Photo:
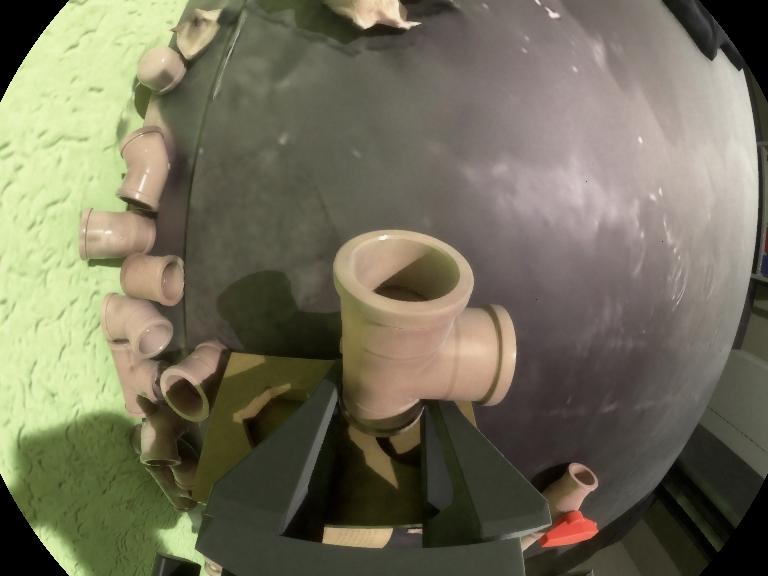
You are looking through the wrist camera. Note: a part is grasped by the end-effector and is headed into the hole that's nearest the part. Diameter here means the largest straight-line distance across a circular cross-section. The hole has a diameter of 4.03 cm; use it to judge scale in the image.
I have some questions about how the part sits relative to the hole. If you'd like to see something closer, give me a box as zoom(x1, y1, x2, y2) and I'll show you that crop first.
zoom(240, 200, 610, 570)
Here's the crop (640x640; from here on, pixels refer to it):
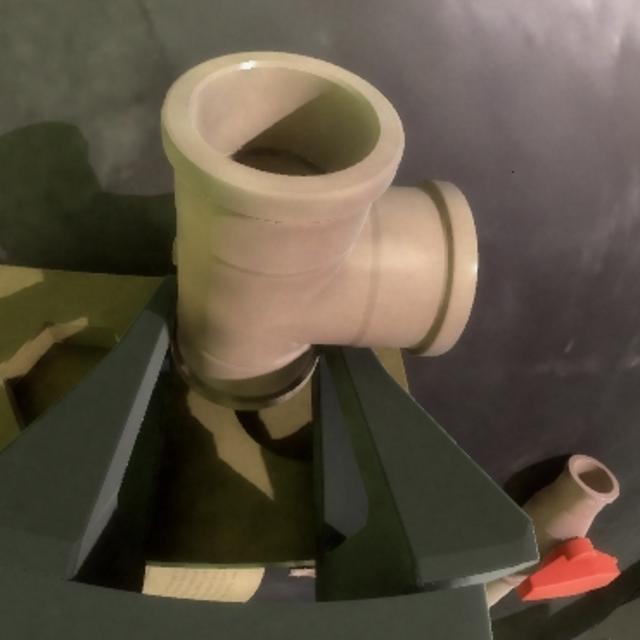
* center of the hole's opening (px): (306, 390)
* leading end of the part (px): (244, 344)
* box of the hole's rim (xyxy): [230, 326, 380, 461]
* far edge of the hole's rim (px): (323, 329)
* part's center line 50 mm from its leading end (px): (270, 199)
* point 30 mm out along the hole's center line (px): (331, 337)
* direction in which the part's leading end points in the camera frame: [-0.09, 0.76, 0.64]
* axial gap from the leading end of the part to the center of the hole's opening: 16 mm
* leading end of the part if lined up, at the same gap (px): (319, 363)
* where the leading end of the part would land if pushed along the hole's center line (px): (239, 372)
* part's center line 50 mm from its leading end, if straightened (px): (269, 201)
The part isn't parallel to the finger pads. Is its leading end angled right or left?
left
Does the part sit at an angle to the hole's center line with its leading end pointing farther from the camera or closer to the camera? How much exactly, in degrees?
0 deg
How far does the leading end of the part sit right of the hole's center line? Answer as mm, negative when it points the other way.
-19
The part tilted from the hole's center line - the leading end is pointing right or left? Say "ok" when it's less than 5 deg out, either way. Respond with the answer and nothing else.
ok
